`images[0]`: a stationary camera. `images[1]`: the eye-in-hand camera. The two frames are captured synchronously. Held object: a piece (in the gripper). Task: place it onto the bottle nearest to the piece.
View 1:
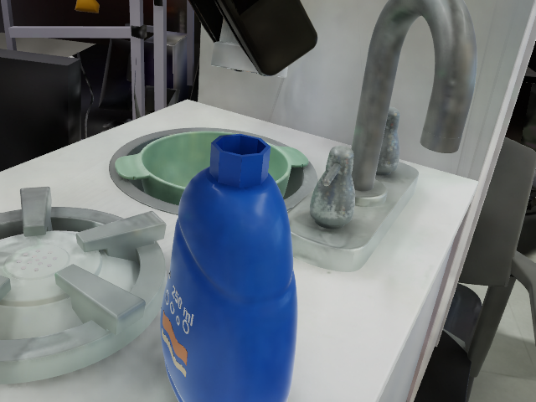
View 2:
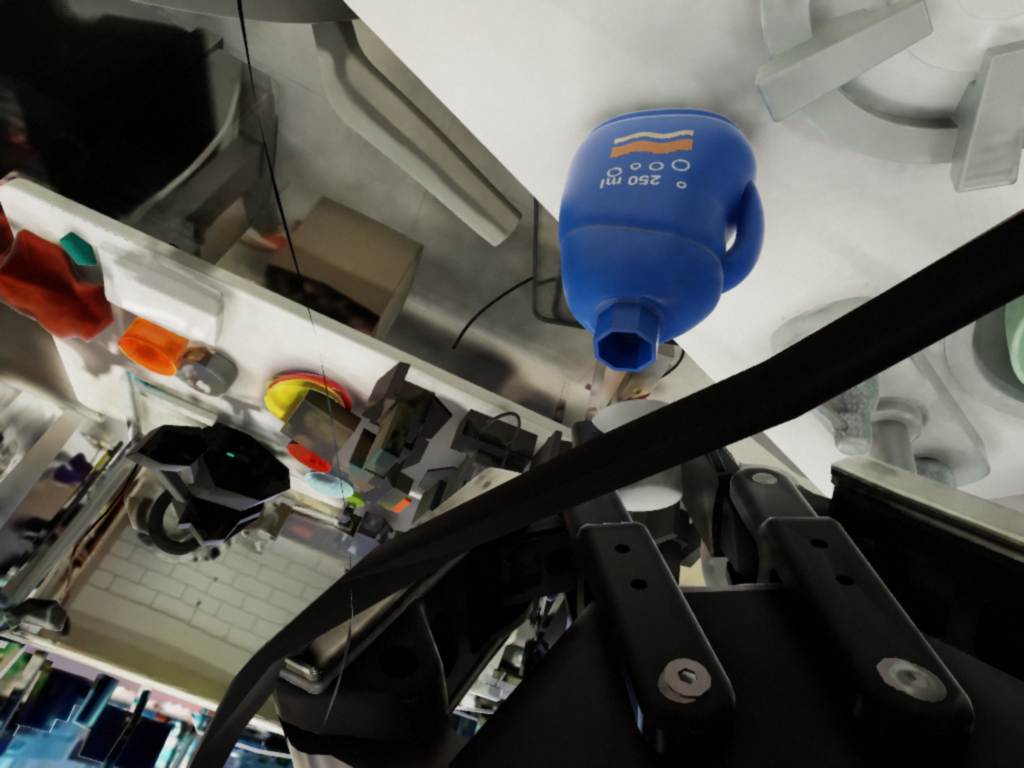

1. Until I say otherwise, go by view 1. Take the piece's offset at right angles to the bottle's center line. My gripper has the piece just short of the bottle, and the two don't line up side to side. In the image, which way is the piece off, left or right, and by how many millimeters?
Right, 1 mm
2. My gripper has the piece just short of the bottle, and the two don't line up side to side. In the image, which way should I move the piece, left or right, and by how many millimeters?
Left, 1 mm
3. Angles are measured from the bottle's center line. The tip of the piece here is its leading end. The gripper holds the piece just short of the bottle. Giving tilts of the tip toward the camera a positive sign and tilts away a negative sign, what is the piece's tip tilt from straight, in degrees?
+16°
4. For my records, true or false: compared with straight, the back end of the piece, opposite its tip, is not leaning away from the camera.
False
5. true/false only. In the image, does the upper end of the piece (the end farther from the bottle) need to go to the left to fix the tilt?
true
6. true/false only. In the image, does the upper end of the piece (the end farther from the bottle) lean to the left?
false
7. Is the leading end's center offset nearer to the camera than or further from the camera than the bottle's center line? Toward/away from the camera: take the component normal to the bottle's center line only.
further
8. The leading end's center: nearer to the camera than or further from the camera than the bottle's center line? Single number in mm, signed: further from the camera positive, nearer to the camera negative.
7
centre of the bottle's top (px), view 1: (241, 144)
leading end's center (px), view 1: (248, 72)
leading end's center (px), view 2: (636, 419)
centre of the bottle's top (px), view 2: (624, 351)
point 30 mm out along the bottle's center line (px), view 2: (611, 431)
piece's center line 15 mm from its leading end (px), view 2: (642, 469)
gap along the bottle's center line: 23 mm
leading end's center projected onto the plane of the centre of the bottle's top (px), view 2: (644, 359)
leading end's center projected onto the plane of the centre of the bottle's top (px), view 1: (243, 137)
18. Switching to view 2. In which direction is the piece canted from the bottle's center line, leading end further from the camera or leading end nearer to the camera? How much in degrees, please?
8° nearer
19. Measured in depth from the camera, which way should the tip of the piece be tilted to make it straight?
Away from the camera
